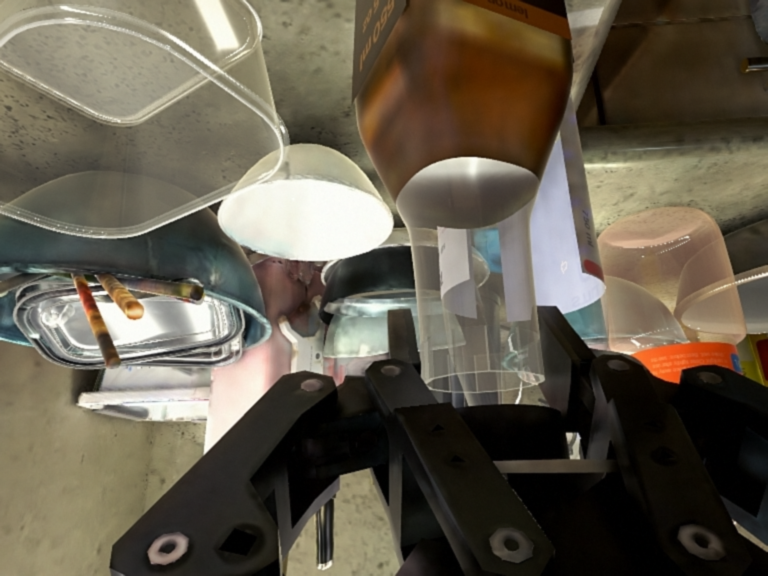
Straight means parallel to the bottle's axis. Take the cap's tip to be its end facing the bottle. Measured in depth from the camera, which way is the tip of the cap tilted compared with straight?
Away from the camera
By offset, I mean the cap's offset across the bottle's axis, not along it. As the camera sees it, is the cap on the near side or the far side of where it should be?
the near side
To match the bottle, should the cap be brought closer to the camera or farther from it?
Farther
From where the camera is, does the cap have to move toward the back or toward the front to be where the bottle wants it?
back
